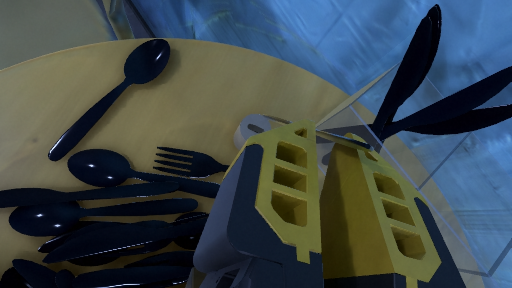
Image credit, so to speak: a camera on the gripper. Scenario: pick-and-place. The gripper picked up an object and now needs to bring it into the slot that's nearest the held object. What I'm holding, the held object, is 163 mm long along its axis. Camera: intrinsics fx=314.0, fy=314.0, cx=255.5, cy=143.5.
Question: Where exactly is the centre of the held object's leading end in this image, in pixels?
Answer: [267, 117]
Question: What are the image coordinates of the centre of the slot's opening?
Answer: [255, 129]
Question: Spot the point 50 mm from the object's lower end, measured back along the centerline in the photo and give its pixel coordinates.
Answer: [283, 122]
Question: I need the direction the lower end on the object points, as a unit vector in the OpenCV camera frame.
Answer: [-0.17, -0.15, 0.98]
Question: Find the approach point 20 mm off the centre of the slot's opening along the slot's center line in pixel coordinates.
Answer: [261, 122]
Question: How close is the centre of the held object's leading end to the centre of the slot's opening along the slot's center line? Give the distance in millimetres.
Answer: 18.6 mm
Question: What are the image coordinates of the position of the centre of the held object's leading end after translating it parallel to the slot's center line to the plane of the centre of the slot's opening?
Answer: [262, 124]
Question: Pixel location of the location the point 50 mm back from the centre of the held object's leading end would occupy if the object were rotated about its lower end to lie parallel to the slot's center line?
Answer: [287, 93]
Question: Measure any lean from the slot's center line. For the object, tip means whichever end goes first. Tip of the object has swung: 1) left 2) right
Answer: 2
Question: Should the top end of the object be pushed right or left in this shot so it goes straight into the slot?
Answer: Right.
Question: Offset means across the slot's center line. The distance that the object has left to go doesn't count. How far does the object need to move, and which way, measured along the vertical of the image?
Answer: 4.6 mm toward the bottom
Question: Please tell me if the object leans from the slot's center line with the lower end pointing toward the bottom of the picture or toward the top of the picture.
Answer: up
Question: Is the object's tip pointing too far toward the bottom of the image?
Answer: No
